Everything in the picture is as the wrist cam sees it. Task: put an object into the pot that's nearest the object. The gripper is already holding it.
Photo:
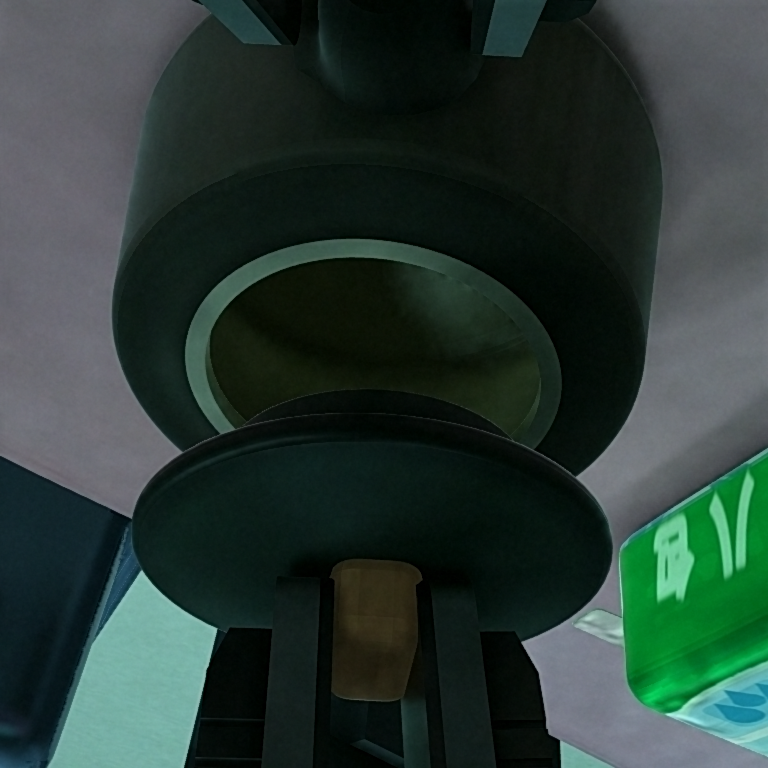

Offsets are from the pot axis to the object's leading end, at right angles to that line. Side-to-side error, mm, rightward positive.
2 mm
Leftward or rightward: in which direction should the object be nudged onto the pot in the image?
Leftward
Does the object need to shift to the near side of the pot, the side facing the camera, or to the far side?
far
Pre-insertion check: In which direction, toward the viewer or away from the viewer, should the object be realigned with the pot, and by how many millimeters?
Away from the viewer, 8 mm
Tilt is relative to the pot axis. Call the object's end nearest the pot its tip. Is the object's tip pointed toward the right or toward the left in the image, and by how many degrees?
Toward the left, 4°
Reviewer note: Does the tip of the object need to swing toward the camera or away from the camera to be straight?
The tip needs to swing 4° away from the camera.
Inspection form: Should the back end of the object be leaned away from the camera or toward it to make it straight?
The back end should be leaned 4° toward the camera.
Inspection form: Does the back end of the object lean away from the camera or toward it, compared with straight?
The back end leans 4° away from the camera.
